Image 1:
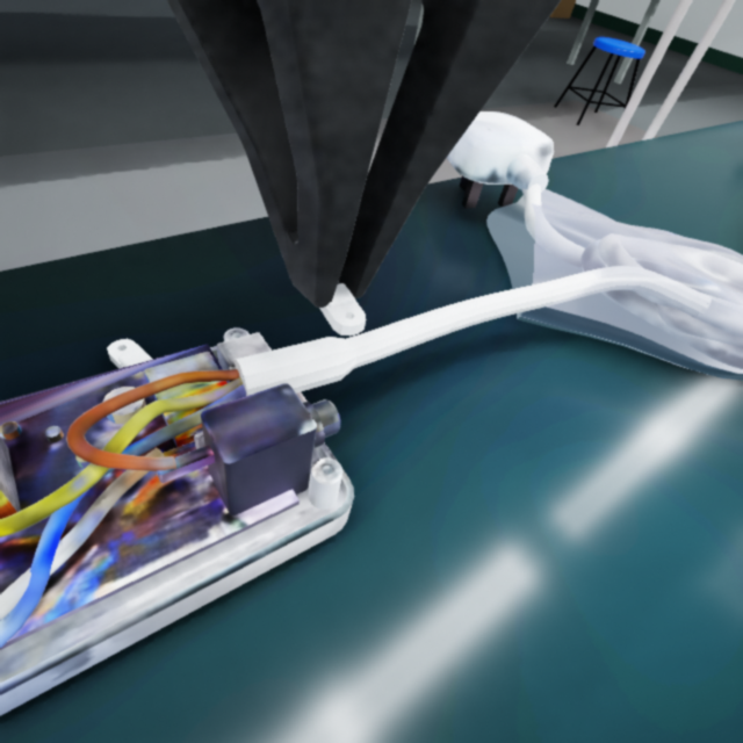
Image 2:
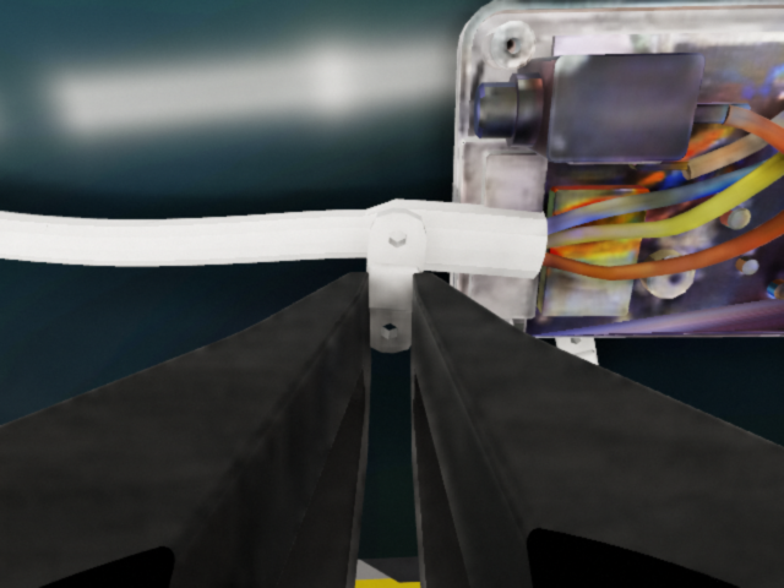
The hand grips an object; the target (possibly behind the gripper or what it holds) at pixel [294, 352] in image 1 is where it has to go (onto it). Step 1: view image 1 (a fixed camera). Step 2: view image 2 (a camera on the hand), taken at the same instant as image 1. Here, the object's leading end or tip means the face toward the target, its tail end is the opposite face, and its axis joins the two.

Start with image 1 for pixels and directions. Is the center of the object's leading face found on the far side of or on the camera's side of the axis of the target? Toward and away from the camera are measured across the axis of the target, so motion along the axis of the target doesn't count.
far side
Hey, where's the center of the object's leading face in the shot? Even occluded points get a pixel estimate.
(335, 306)
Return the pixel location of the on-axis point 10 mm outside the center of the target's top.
(296, 321)
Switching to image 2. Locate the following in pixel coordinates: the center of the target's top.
(461, 248)
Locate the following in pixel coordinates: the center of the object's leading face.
(393, 279)
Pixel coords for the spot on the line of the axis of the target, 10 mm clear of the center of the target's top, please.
(469, 270)
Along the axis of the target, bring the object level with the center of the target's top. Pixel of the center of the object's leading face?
(394, 256)
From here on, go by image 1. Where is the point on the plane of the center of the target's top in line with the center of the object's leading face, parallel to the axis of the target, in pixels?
(330, 337)
